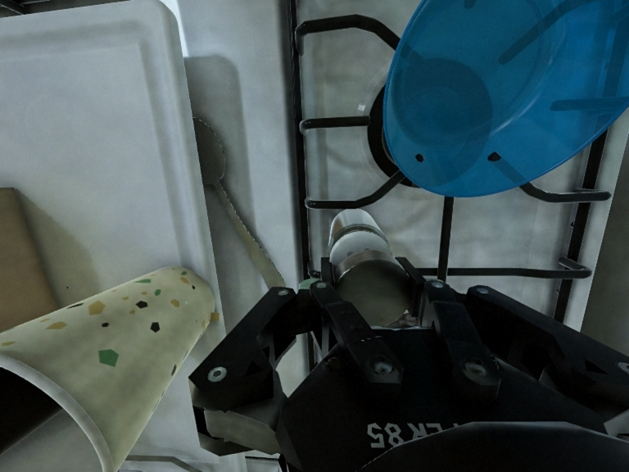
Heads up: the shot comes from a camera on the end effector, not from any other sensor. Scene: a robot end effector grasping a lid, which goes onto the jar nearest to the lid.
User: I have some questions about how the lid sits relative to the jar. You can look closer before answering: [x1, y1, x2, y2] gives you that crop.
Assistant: [280, 180, 430, 330]
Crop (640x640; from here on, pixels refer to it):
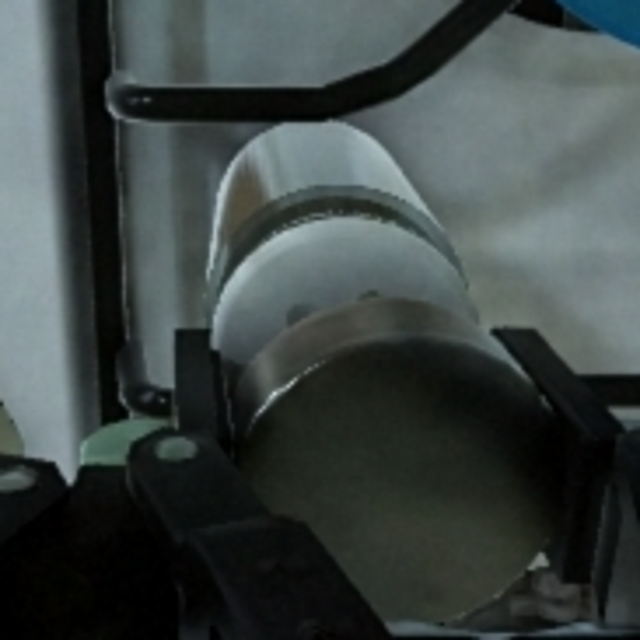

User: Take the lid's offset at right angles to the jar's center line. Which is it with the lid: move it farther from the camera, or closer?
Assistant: Move it closer to the camera, 10.3 mm.

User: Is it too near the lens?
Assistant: No

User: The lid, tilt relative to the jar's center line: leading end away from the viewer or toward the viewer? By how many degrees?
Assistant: Toward, 5.2°

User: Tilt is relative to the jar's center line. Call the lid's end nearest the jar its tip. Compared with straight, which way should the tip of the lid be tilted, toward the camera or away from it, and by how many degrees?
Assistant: Away from the camera, 5.2°
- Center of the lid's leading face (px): [375, 439]
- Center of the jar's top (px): [346, 358]
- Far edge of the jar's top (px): [375, 479]
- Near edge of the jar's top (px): [315, 229]
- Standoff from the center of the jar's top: 6.5 mm
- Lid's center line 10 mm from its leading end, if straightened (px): [383, 473]
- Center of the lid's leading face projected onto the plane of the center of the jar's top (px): [370, 420]
